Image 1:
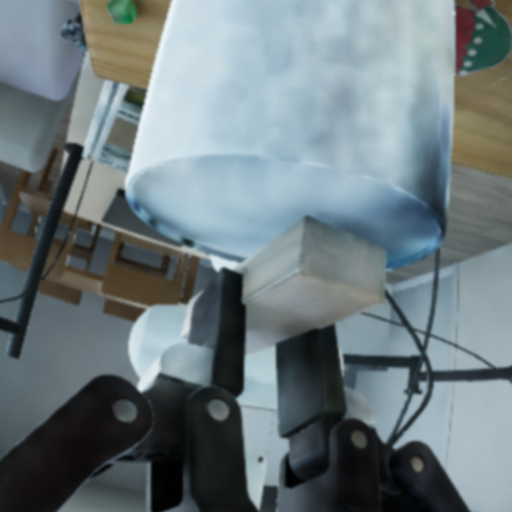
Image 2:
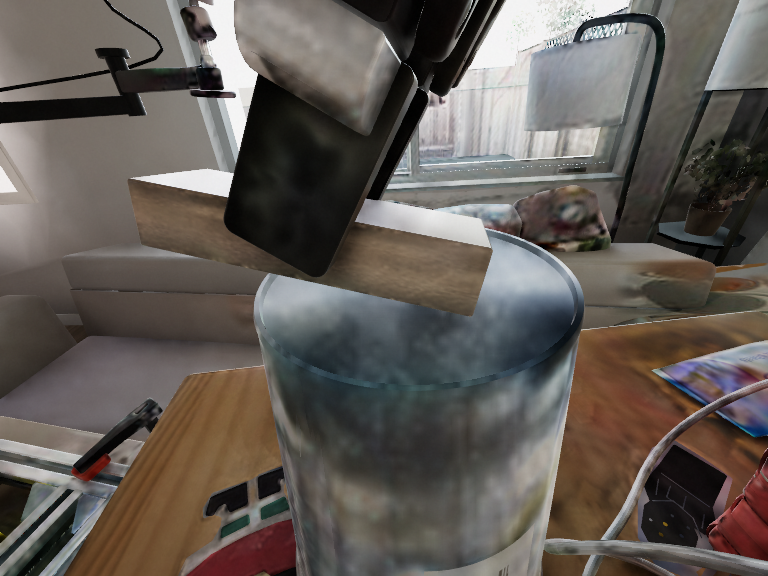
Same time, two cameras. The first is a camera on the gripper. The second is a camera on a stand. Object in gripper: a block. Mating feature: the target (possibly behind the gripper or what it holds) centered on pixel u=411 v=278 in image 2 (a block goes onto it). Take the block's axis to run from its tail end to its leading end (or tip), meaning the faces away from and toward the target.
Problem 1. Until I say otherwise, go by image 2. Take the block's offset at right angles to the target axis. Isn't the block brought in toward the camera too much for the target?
Yes
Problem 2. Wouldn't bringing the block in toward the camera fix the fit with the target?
No
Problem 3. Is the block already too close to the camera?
Yes
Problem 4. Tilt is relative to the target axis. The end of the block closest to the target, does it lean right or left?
It leans left.
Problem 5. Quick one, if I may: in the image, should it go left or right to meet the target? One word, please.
right
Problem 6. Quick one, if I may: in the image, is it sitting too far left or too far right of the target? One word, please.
left
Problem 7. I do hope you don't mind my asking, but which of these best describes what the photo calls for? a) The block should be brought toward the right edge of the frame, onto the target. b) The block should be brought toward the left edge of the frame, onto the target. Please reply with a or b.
a
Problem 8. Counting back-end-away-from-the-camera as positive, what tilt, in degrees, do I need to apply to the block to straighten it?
-3 degrees
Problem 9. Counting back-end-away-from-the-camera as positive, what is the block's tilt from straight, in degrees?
3 degrees
